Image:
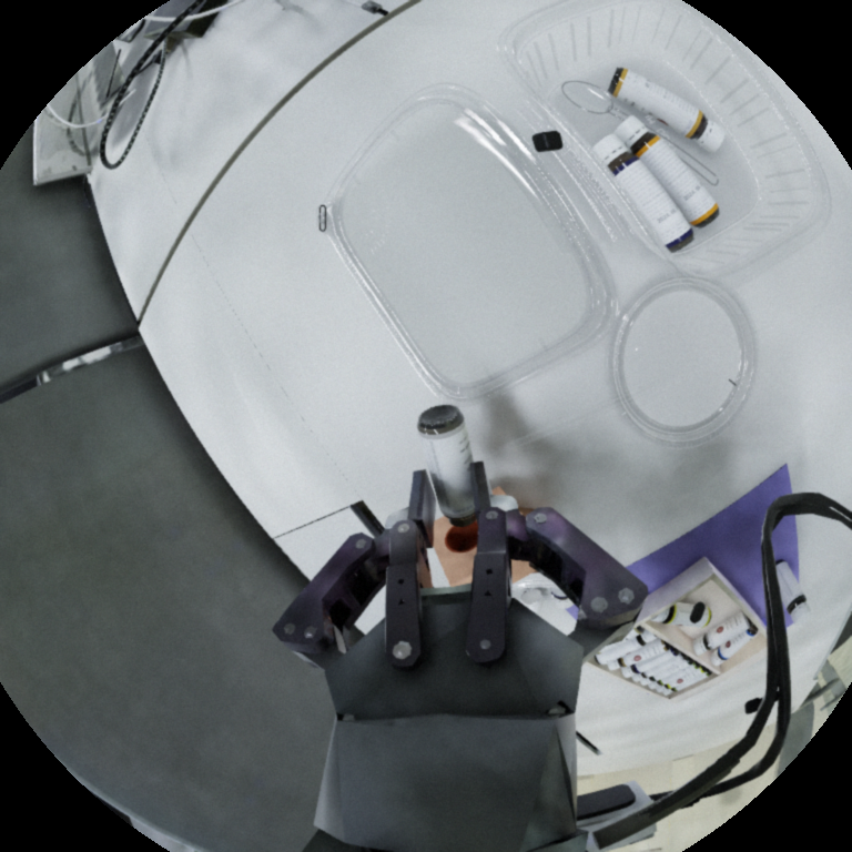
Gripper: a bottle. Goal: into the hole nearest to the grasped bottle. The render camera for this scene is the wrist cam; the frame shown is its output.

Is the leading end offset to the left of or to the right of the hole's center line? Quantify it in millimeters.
right, 4.9 mm
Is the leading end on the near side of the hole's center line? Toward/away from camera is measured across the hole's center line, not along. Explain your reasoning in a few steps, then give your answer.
Leading end at (463, 515), hole at (464, 535)
Gap along the axis ≈ 25.2 mm
Pushed straight in, it lands at (475, 540)
Its miss has a component of 9.0 px to the near side
Scale that way ≈ 1.11 px/mm
Offset = 9.0 / 1.11 = 8.1 mm
So: yes
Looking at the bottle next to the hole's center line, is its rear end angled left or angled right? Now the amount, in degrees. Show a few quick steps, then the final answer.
Leading end at (463, 515)
50 mm back along its center line: (447, 447)
If it were straight, that would be at (432, 452)
The difference has a component of 15.5 px right
At about 1.94 px/mm, that's 15.5 / 1.94 = 8.0 mm
Its rear end leans asin(8.0 / 50) = 9° that way, so its leading end points left
So: right, 9 degrees
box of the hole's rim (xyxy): [446, 521, 482, 551]
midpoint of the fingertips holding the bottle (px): (453, 480)
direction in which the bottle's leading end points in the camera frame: [0.23, 0.85, 0.48]
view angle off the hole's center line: 43 degrees
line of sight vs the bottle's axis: 46 degrees
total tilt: 9 degrees
